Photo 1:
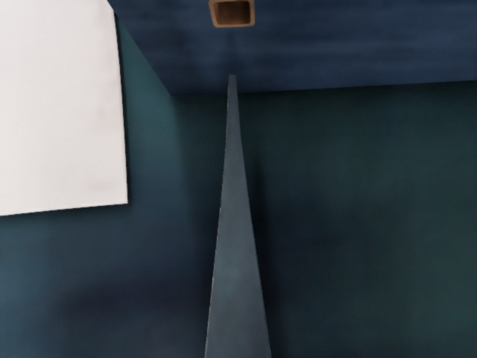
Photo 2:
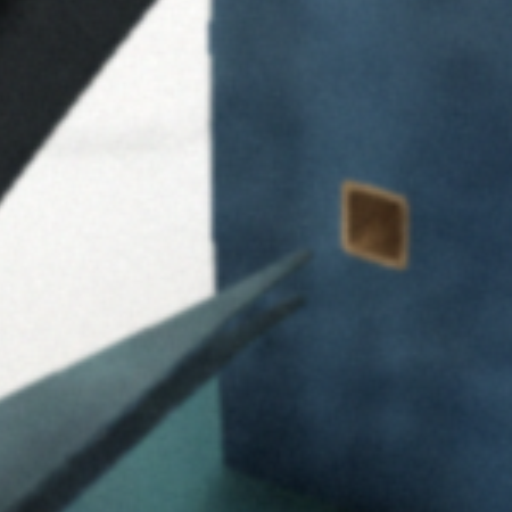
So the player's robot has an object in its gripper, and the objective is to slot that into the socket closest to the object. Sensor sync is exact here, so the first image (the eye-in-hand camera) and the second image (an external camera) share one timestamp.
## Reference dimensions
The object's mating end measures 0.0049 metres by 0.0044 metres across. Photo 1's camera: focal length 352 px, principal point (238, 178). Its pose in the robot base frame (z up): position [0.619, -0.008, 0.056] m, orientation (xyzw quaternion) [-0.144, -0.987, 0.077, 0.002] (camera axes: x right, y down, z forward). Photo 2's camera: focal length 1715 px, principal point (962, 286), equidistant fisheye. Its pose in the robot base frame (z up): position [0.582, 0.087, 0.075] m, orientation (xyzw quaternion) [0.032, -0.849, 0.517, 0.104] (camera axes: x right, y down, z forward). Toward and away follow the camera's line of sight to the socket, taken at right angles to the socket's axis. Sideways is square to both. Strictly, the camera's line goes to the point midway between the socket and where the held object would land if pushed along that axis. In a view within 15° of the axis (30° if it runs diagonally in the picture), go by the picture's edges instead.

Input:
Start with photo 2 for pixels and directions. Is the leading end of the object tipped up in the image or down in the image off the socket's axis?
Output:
Down
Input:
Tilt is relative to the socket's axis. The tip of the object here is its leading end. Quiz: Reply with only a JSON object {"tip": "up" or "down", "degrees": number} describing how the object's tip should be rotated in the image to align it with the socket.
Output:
{"tip": "up", "degrees": 4}
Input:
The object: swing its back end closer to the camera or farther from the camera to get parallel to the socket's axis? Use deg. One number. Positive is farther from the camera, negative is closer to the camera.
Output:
4
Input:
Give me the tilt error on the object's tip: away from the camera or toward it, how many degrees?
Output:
Away from the camera, 4°
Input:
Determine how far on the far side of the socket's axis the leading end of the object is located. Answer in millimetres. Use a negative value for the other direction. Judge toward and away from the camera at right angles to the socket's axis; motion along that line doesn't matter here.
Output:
0
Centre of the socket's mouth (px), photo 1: (232, 13)
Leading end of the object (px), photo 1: (231, 83)
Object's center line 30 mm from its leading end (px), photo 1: (235, 303)
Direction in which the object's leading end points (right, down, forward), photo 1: [-0.02, -0.97, 0.24]
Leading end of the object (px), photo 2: (304, 277)
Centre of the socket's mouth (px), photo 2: (374, 225)
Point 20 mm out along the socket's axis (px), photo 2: (246, 326)
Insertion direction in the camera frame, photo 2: [0.20, -0.41, 0.89]
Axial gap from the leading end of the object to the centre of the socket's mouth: 11 mm
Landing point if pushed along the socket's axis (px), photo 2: (370, 226)
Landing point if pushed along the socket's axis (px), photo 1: (229, 14)
